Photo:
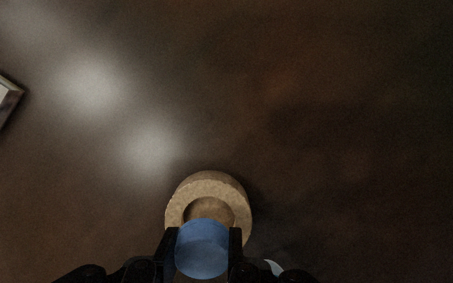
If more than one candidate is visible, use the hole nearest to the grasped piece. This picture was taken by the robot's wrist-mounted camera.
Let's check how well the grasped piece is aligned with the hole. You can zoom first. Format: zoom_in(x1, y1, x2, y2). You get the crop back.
zoom_in(140, 133, 290, 283)
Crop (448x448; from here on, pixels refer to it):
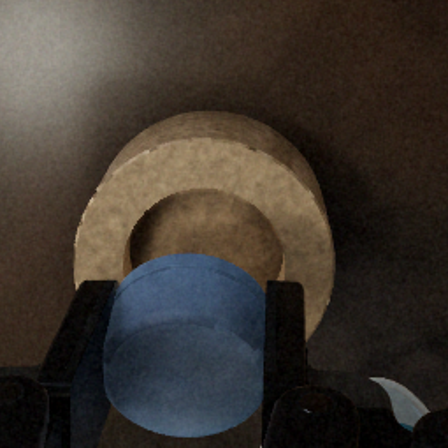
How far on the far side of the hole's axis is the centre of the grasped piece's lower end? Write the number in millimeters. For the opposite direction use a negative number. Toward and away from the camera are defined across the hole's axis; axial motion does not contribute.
-1.9
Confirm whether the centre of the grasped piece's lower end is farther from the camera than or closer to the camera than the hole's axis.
Closer
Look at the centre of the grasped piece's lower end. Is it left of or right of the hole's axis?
Left
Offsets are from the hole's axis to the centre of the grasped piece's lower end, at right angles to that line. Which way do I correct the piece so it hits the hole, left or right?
right
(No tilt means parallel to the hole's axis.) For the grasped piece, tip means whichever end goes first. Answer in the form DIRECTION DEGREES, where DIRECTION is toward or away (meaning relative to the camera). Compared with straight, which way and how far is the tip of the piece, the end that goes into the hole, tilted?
toward 17
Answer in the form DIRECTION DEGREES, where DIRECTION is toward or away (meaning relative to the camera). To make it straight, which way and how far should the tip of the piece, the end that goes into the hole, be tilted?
away 17
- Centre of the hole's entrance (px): (204, 266)
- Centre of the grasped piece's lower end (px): (191, 315)
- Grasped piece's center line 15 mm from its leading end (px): (184, 378)
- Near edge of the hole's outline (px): (216, 189)
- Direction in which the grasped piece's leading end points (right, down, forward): [0.02, -0.42, 0.91]
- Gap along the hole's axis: 26.4 mm
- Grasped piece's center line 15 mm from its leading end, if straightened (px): (185, 356)
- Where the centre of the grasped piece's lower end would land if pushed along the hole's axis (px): (200, 258)
